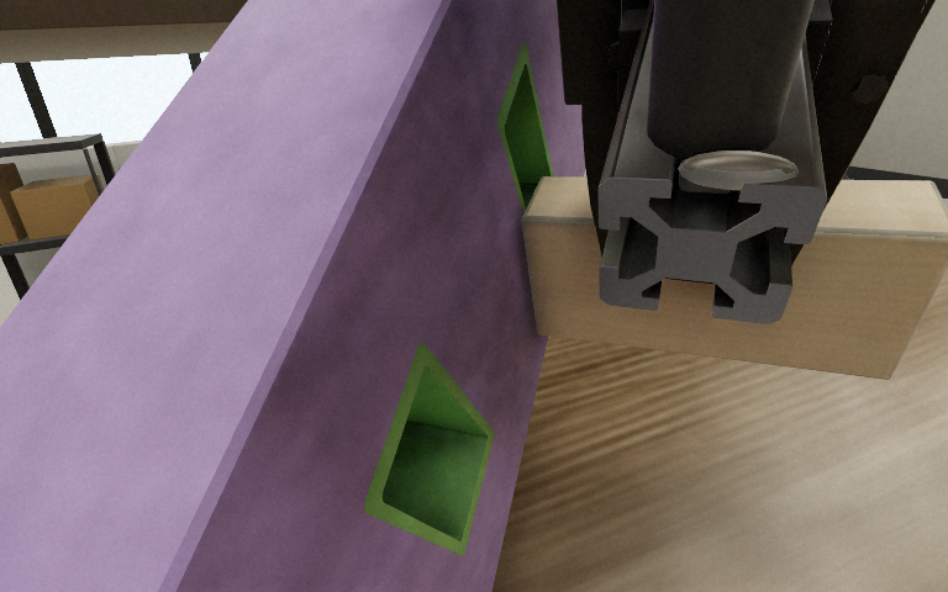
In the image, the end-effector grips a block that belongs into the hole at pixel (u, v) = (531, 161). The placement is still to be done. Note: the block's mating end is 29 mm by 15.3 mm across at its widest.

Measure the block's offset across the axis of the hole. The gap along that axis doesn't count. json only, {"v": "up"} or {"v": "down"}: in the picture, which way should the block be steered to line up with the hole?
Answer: {"v": "up"}
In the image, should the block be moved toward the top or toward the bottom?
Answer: Top
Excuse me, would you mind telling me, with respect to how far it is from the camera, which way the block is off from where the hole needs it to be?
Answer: Too far from the camera
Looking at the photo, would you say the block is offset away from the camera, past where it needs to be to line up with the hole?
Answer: Yes
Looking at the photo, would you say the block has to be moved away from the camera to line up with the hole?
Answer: No
